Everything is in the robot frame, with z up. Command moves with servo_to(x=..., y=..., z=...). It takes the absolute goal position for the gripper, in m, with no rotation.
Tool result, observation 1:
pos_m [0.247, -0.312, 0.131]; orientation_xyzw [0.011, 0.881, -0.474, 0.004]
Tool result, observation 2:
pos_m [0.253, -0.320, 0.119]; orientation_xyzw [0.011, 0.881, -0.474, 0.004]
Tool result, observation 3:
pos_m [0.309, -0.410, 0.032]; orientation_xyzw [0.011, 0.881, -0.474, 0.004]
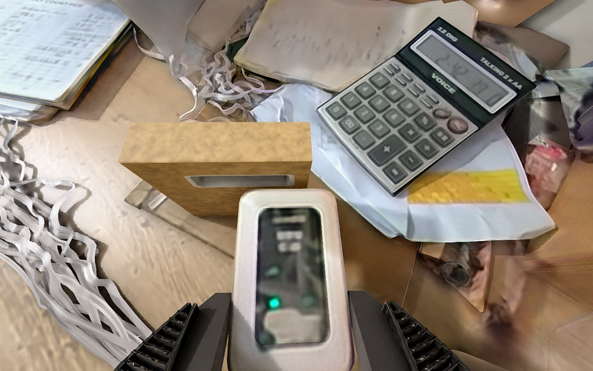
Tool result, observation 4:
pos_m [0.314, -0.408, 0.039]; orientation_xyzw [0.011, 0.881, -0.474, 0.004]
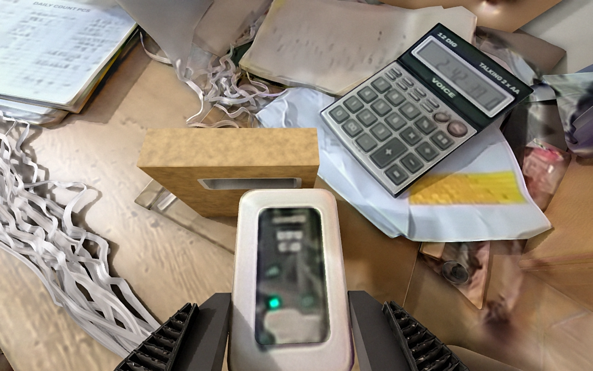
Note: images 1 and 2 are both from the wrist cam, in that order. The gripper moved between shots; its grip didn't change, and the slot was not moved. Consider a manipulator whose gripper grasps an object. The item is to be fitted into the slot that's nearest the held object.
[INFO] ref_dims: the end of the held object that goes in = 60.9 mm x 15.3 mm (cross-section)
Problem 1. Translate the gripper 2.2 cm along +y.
servo_to(x=0.314, y=-0.386, z=0.039)
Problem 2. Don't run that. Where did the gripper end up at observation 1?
[0.247, -0.312, 0.131]
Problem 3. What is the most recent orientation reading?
[0.011, 0.881, -0.474, 0.004]
